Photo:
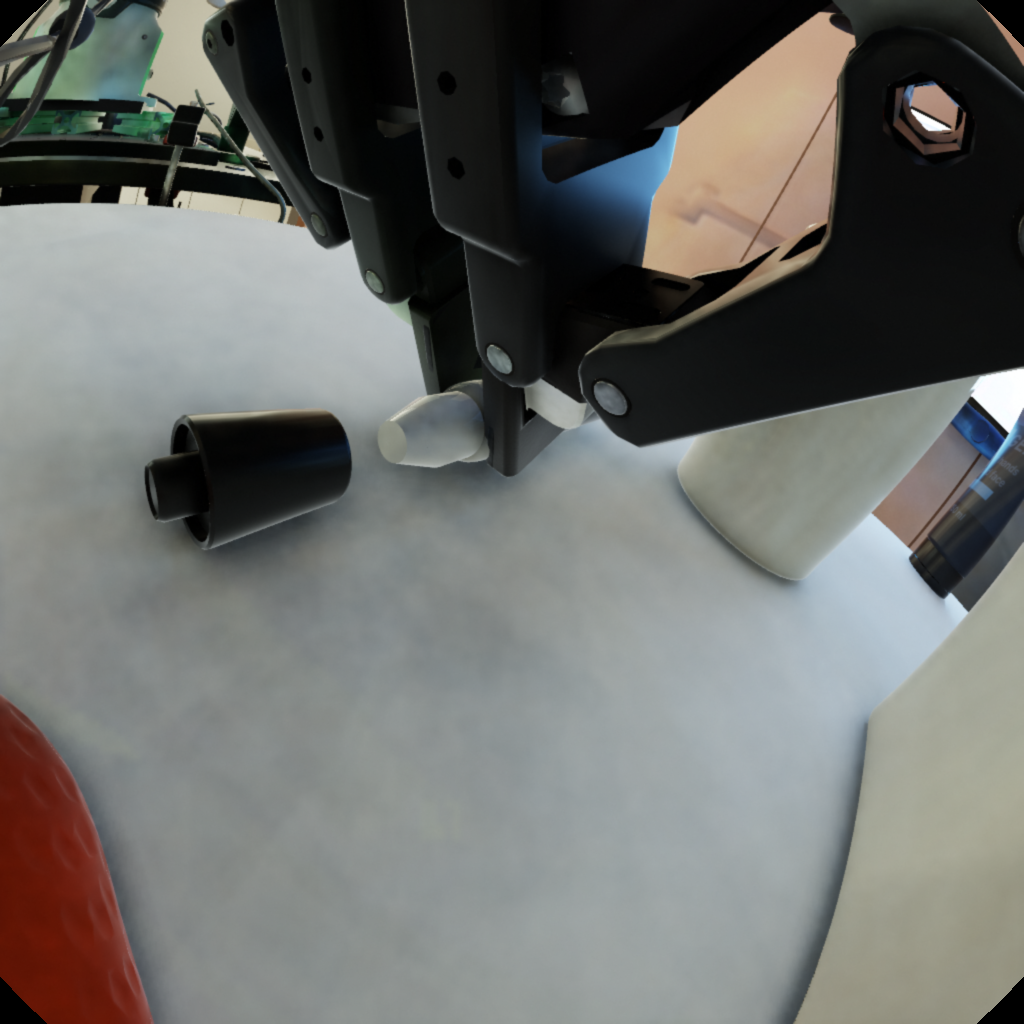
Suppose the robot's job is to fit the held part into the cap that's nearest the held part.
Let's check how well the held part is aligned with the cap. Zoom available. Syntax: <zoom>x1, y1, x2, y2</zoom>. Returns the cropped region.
<zoom>240, 370, 520, 650</zoom>
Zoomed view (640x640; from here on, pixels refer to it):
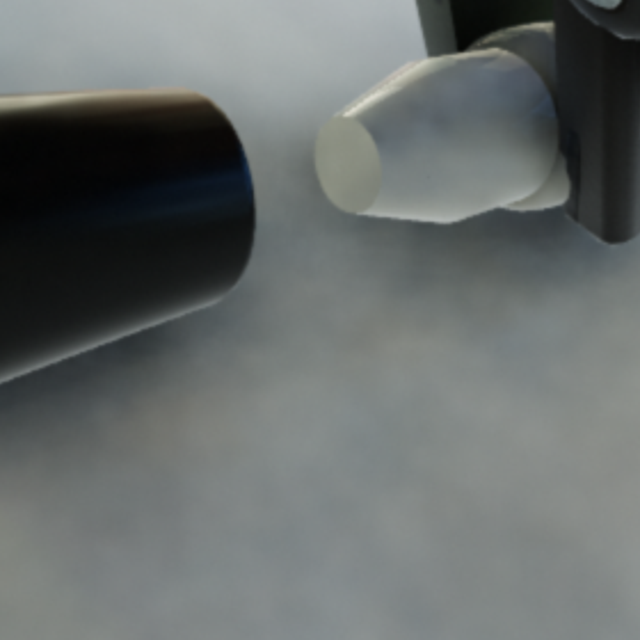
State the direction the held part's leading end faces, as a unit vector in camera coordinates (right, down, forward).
[-0.55, 0.30, -0.78]
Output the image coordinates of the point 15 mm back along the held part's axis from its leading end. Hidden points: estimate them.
(470, 132)
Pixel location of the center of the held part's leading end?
(346, 164)
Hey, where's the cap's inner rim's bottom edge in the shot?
(211, 296)
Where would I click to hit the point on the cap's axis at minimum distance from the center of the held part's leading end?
(344, 168)
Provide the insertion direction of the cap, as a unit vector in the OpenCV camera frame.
[-0.57, 0.23, -0.79]
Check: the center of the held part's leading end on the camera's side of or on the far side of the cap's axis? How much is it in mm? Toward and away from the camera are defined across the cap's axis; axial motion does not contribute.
0.3 mm to the camera's side
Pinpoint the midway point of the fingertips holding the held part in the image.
(595, 112)
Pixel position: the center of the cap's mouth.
(193, 195)
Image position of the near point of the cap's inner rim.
(251, 185)
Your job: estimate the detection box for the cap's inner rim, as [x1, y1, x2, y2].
[143, 94, 253, 296]
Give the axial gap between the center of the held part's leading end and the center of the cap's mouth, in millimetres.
14.5
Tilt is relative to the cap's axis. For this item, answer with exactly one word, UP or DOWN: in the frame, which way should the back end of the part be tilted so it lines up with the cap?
DOWN
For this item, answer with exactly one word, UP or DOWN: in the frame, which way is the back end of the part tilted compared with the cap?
UP
